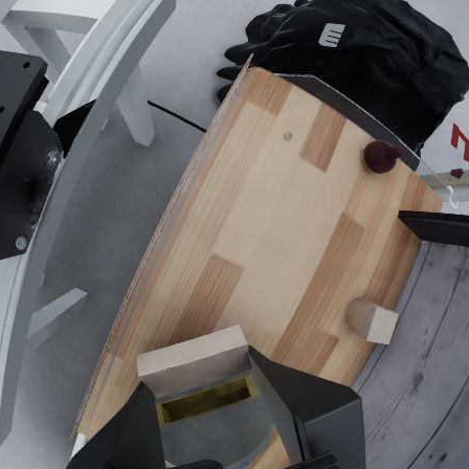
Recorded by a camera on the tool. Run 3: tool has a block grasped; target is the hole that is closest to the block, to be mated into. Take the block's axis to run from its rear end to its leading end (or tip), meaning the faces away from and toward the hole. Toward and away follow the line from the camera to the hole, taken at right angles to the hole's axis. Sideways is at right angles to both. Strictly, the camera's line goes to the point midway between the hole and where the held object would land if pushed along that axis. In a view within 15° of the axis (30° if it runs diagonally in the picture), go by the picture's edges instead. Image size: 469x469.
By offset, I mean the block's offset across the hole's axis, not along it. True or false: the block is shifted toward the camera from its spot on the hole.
False

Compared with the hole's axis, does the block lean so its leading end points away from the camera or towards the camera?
towards

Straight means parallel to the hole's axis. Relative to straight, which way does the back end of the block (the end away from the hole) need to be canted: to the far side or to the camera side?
Camera side

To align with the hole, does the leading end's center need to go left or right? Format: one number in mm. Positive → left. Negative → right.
6.0

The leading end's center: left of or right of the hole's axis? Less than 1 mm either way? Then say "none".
right

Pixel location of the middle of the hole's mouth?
[205, 401]

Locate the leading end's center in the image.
[201, 375]

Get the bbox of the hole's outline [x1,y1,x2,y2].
[160, 377, 252, 423]

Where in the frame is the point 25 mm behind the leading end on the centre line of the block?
[191, 353]

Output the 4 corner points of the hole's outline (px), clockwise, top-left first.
[160, 404], [244, 377], [252, 396], [164, 423]

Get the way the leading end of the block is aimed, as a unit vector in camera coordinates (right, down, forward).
[0.23, 0.71, 0.67]

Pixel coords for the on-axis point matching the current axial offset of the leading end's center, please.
[195, 386]

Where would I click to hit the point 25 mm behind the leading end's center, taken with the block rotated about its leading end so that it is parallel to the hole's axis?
[191, 356]

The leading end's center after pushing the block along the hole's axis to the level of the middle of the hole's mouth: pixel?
[210, 392]

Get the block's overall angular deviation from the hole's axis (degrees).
3°
